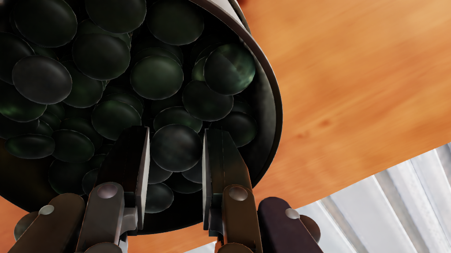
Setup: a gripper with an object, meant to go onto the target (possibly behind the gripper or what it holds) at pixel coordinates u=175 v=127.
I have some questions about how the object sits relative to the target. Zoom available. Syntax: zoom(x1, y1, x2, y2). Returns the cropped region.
zoom(130, 90, 230, 190)
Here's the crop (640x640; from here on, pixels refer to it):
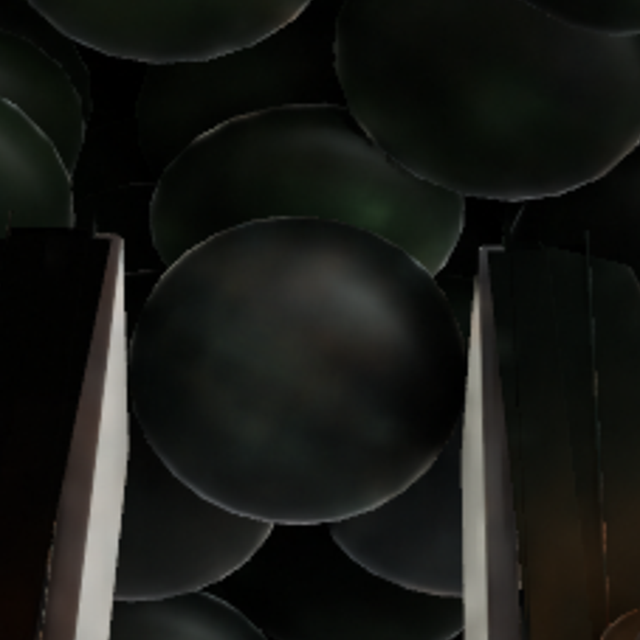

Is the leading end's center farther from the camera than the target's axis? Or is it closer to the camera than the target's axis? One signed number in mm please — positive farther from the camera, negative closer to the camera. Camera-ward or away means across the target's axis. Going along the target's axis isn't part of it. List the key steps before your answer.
Leading end at [299, 359], target at [294, 236]
Gap along the axis ≈ 9.8 mm
Pushed straight on, it lands at [302, 259]
Its miss has a component of 22.9 px farther from the camera
Scale that way ≈ 11.57 px/mm
Offset = 22.9 / 11.57 = 2.0 mm
So: 2.0

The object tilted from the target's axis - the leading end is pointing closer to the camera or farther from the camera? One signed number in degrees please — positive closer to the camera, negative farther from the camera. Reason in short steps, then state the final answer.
Leading end at [299, 359]
10 mm back along its center line: [294, 432]
If it were straight, that would be at [296, 470]
The difference has a component of 33.6 px closer to the camera
At about 11.83 px/mm, that's 33.6 / 11.83 = 2.8 mm
Its back end leans asin(2.8 / 10) = 16° that way, so its leading end points farther from the camera
So: -16

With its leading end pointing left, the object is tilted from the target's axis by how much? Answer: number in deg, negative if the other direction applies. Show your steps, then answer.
Leading end at [299, 359]
10 mm back along its center line: [294, 432]
If it were straight, that would be at [296, 470]
The difference has a component of 2.5 px left
At about 16.66 px/mm, that's 2.5 / 16.66 = 0.2 mm
Its back end leans asin(0.2 / 10) = 1° that way, so its leading end points right
So: -1

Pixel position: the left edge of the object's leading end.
[131, 354]

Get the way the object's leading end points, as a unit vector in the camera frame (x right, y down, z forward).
[-0.07, -0.40, 0.91]
